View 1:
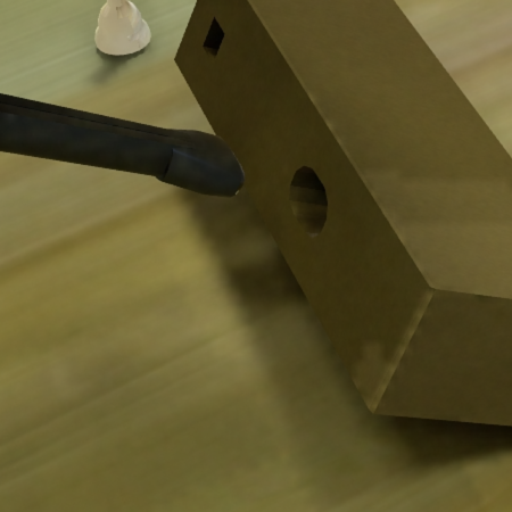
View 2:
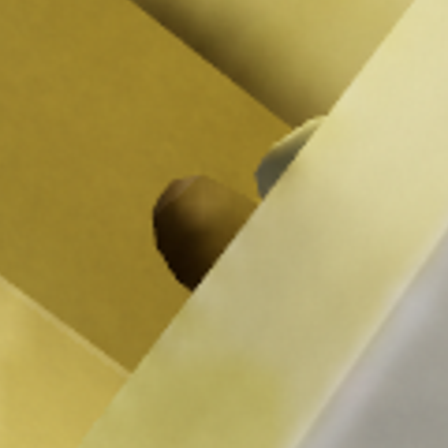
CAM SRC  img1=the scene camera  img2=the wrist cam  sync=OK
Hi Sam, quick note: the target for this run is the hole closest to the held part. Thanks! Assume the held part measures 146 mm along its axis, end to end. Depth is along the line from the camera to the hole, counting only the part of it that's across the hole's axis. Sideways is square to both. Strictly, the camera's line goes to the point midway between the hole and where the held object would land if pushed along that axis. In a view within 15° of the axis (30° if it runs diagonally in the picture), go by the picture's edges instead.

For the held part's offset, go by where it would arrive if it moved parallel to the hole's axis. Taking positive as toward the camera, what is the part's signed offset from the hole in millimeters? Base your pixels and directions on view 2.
+2.7 mm
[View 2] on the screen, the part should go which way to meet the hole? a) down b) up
b
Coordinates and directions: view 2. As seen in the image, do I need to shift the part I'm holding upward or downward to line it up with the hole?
upward
